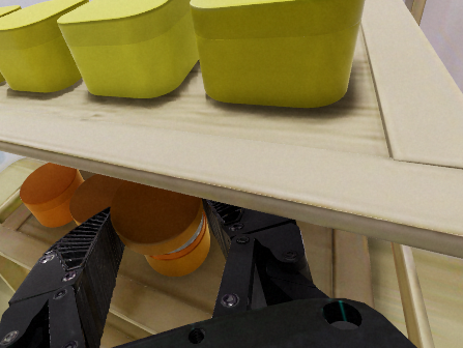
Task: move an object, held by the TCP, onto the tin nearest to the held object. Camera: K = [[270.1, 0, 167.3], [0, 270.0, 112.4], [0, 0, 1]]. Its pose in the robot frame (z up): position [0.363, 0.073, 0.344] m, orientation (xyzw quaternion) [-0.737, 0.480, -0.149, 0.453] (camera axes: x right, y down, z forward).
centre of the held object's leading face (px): (158, 210)
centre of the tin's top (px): (168, 218)
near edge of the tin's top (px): (180, 250)
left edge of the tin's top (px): (134, 232)
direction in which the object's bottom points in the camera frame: [0.21, 0.79, 0.58]
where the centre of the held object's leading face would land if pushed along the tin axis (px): (170, 241)
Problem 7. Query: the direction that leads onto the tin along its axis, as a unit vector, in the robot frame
[0.00, 0.00, -1.00]
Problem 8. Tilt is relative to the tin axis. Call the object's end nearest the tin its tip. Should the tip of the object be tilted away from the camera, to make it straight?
No
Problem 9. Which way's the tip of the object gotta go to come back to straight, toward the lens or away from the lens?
Toward
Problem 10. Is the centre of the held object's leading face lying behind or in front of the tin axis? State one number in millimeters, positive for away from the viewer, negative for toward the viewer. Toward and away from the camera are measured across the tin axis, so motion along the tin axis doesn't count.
-16.7
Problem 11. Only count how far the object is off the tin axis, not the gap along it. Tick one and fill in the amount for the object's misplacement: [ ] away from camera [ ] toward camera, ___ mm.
Toward camera, 16.7 mm
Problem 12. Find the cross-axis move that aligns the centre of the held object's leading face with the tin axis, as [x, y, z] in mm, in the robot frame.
[14.1, 9.8, 0.0]
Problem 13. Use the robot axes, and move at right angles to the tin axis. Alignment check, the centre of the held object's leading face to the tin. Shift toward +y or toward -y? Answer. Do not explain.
+y
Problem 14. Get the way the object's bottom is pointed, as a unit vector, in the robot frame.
[0.03, 0.02, -1.00]
